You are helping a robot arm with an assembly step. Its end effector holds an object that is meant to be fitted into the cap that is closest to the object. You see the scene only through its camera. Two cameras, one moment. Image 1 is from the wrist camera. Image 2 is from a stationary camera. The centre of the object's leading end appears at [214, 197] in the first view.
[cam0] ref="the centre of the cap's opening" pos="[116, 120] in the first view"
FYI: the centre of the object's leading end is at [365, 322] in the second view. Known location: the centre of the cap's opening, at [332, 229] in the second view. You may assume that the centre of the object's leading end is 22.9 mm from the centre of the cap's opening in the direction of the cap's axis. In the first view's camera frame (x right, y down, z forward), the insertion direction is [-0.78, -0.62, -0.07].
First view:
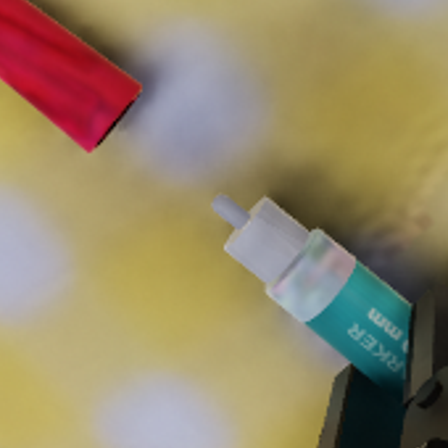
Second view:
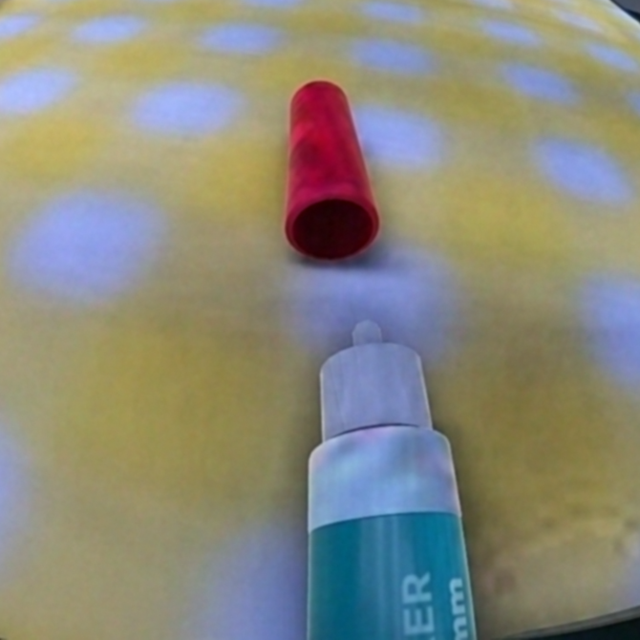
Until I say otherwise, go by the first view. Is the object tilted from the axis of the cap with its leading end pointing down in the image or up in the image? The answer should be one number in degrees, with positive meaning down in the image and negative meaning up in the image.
-1
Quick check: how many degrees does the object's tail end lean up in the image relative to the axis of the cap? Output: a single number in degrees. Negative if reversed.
-1
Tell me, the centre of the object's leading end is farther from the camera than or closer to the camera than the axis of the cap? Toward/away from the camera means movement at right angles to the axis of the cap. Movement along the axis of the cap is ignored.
Closer
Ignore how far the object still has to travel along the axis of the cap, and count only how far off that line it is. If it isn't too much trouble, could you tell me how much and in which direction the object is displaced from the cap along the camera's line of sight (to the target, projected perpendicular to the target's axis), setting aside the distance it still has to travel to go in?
5 mm toward the camera
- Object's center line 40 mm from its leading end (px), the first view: [378, 331]
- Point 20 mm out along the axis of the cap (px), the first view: [200, 186]
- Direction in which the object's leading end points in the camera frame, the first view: [-0.78, -0.62, -0.08]
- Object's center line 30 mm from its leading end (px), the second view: [388, 553]
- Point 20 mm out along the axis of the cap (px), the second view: [342, 326]
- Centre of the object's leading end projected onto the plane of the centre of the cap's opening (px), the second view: [348, 208]
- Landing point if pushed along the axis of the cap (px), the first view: [115, 120]
